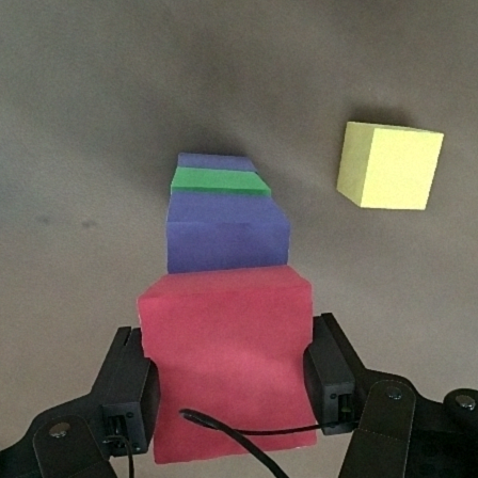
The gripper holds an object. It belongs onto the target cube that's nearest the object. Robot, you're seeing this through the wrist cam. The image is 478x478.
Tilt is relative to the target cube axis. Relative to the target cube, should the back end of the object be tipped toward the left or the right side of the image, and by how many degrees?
Toward the right side, 1.7 degrees
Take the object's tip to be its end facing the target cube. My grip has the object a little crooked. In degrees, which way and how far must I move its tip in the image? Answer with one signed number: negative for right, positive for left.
1.7°
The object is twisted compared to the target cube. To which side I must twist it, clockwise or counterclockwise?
Clockwise
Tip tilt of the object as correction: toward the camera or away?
As correction, the tip should be tilted 16.9° toward the camera.
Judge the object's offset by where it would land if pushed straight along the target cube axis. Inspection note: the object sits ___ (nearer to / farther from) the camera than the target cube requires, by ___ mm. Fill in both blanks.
Farther from, 21.4 mm
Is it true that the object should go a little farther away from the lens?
No
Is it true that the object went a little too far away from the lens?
Yes
